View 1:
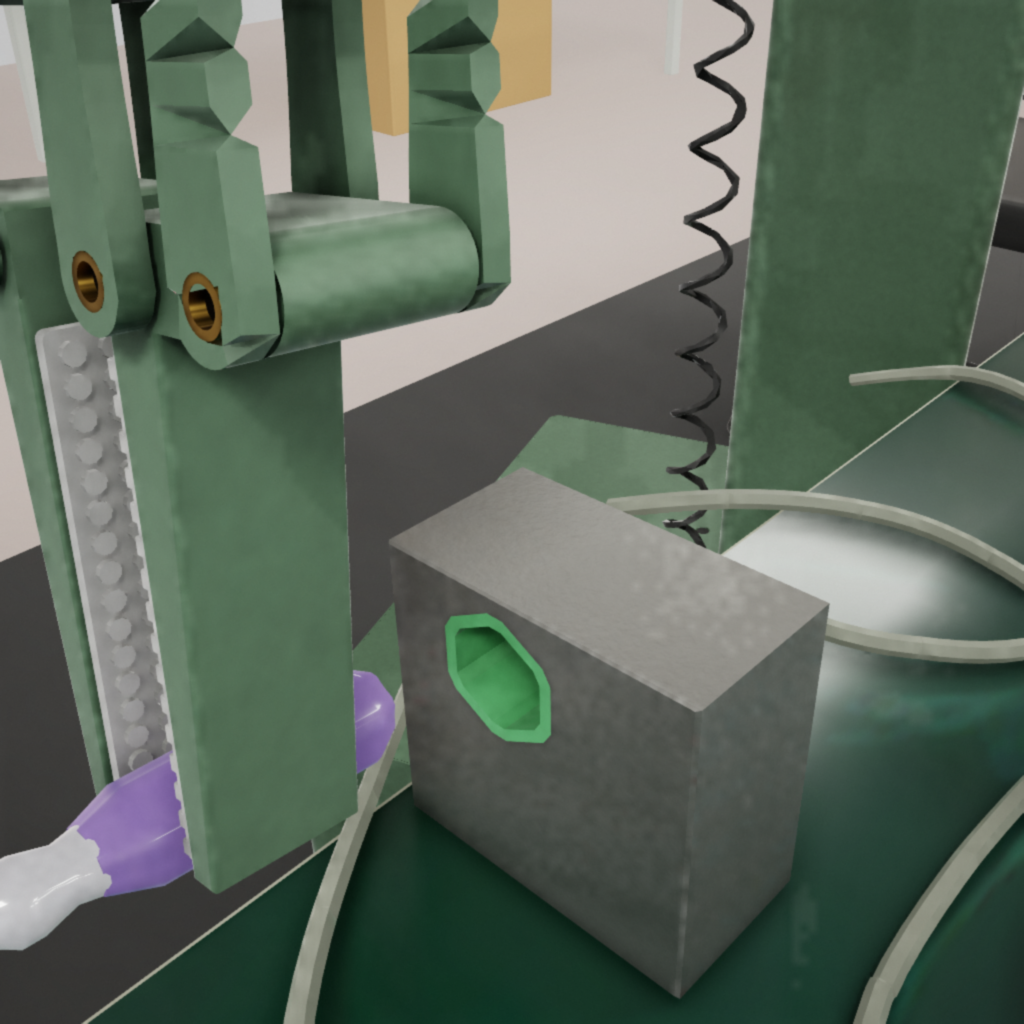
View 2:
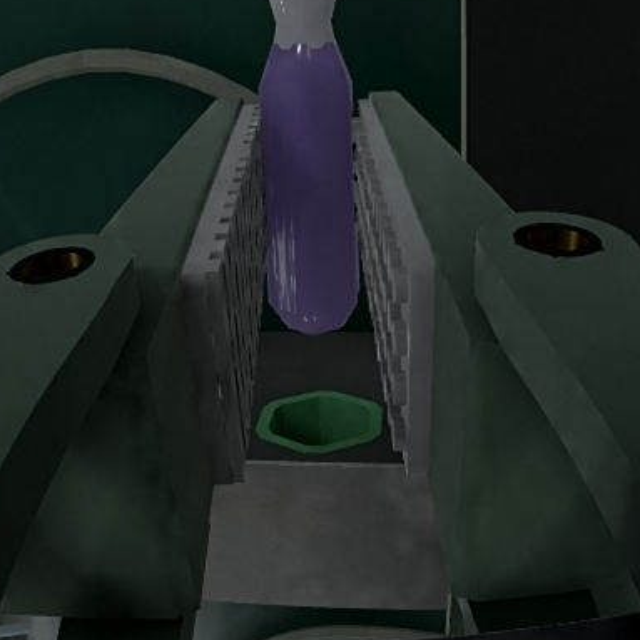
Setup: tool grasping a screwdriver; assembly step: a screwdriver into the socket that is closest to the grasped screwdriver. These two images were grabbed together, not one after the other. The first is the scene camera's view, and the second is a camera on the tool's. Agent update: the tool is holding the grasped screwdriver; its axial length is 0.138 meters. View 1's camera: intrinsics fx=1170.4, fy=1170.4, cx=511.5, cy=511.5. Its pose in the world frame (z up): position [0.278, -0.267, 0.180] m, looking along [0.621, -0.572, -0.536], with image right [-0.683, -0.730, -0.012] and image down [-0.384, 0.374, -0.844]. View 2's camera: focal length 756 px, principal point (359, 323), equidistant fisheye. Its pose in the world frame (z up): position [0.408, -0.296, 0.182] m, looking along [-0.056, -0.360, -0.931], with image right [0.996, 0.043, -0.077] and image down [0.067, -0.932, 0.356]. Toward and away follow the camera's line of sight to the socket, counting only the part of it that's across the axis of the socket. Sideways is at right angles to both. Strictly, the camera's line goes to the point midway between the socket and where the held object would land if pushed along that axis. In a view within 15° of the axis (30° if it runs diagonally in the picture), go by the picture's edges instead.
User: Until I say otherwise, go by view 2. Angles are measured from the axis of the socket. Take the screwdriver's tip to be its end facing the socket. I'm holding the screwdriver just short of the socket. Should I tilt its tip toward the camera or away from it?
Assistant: Toward the camera.
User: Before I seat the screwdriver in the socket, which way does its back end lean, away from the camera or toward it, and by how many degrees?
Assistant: Toward the camera, by 5 degrees.
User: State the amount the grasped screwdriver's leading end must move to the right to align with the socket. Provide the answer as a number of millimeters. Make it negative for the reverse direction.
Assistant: 0.0
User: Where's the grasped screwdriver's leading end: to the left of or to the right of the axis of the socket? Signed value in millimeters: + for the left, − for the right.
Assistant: 0.0
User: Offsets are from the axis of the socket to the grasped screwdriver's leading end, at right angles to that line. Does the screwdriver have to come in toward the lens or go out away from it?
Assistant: out
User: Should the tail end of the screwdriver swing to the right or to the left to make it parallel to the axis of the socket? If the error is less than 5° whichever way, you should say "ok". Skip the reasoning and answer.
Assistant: ok
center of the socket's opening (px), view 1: (496, 679)
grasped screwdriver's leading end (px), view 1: (374, 701)
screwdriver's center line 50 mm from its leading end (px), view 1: (71, 870)
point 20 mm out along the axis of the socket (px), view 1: (409, 739)
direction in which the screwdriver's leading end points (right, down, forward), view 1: [0.69, -0.32, 0.65]
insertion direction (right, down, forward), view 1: [0.69, -0.40, 0.61]
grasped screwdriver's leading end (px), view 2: (316, 320)
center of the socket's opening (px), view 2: (320, 419)
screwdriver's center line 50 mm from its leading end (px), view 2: (303, 28)
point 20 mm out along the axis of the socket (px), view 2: (316, 326)
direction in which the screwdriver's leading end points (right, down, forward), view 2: [0.02, 0.90, 0.43]
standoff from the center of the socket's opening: 25.2 mm
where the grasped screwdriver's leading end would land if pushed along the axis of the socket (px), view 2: (321, 445)
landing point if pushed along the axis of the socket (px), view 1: (489, 627)
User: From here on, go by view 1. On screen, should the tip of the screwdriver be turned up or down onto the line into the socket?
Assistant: up
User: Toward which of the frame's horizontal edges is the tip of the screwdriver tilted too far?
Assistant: Toward the bottom edge
